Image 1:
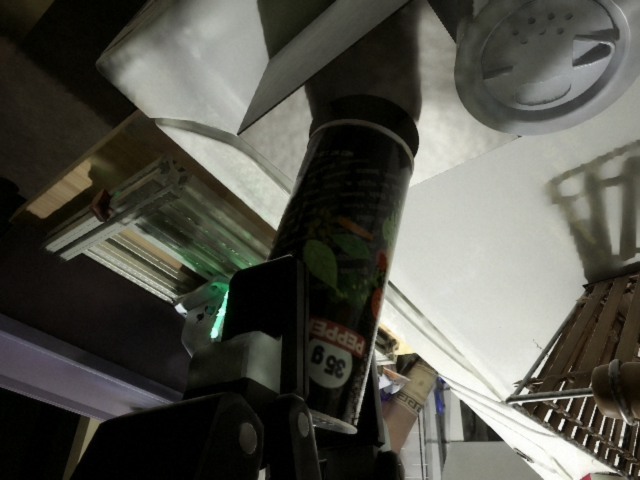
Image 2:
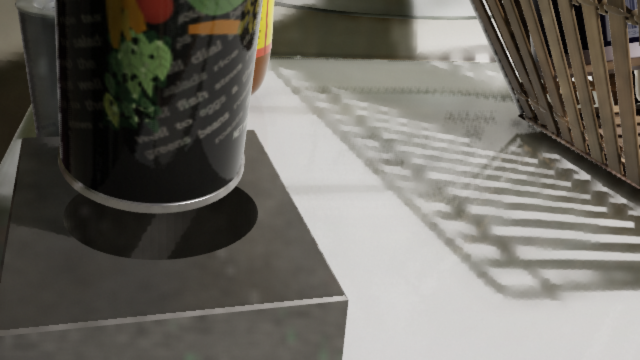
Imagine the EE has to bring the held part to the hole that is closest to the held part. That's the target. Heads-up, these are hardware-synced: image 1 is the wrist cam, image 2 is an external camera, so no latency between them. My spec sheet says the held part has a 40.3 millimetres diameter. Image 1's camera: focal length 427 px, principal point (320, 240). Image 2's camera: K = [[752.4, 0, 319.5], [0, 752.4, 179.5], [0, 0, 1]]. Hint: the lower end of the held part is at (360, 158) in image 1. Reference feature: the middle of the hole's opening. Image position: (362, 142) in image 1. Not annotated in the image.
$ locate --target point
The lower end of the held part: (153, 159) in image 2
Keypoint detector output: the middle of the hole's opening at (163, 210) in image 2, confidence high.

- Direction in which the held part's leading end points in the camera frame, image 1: [0.27, -0.85, 0.45]
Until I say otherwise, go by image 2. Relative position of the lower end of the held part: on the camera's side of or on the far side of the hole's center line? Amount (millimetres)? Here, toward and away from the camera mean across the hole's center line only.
2 mm to the far side
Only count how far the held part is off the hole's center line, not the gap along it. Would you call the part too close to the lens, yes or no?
No
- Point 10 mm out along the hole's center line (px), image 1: (360, 159)
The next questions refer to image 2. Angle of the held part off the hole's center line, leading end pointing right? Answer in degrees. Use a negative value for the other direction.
-3
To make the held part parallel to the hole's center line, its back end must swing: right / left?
Left
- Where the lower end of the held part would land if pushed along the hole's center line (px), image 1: (363, 137)
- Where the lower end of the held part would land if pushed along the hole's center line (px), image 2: (154, 207)
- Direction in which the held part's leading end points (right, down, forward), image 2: [-0.16, 0.82, 0.55]
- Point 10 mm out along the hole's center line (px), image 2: (162, 170)
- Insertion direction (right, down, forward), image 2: [-0.07, 0.90, 0.42]
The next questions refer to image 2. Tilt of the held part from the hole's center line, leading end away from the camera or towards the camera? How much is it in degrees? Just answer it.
10° away
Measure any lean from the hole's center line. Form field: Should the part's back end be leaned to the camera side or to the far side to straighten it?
The back end should be leaned 10° to the far side.
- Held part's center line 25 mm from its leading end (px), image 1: (344, 213)
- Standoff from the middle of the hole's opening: 12 mm
